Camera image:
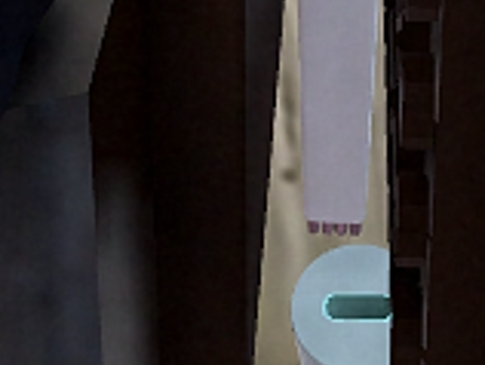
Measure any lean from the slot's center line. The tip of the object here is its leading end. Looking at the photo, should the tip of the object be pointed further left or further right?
It should be pointed further right.
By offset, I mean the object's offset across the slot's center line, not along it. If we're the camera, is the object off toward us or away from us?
away from us
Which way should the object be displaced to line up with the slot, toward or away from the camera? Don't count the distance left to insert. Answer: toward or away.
toward
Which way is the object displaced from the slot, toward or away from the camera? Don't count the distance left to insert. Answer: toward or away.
away
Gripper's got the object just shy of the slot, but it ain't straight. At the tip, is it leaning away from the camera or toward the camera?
Away
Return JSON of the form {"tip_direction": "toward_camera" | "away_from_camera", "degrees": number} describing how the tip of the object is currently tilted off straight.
{"tip_direction": "away_from_camera", "degrees": 3.4}
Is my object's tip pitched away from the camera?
Yes.
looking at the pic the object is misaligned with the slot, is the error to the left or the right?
to the left
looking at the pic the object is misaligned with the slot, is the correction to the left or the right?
to the right
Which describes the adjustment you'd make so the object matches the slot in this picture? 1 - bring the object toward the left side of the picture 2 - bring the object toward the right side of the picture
2
